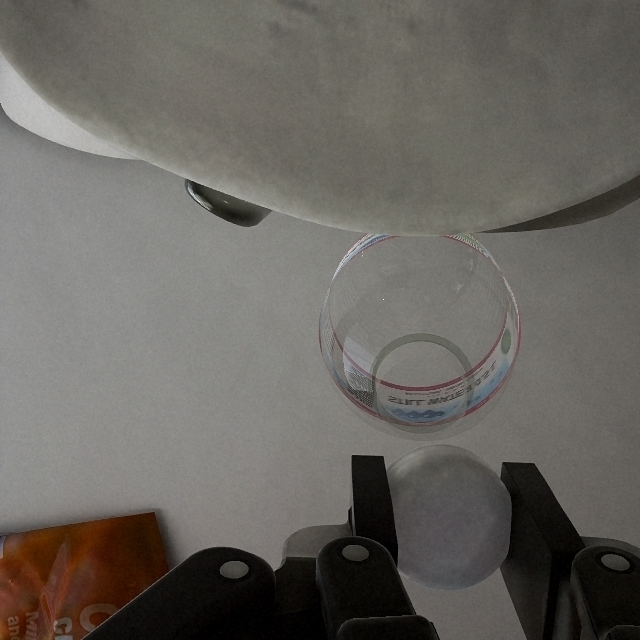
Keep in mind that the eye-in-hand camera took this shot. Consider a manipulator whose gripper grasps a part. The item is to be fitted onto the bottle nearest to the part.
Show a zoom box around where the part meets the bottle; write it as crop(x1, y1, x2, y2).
crop(240, 260, 600, 620)
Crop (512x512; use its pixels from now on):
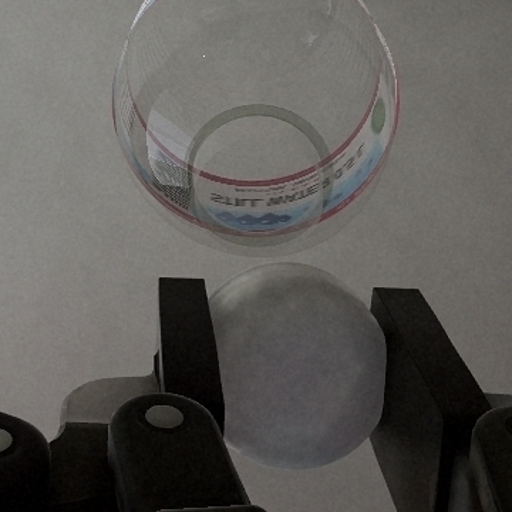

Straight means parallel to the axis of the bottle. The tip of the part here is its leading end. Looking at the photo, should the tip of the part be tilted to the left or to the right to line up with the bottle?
To the right.

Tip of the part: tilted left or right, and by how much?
Left by 6°

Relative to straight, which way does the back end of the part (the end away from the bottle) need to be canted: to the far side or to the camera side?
Far side

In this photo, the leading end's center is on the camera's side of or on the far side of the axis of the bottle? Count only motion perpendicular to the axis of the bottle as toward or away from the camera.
far side

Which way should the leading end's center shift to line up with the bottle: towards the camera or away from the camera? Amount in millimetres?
towards, 13 mm
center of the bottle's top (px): (258,198)
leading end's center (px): (283,354)
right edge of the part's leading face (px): (378,347)
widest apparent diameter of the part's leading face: 189 px
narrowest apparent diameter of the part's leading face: 186 px
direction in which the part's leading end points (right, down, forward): [0.02, -0.02, 1.00]
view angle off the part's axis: 17°
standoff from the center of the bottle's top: 31 mm
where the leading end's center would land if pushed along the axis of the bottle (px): (276,265)
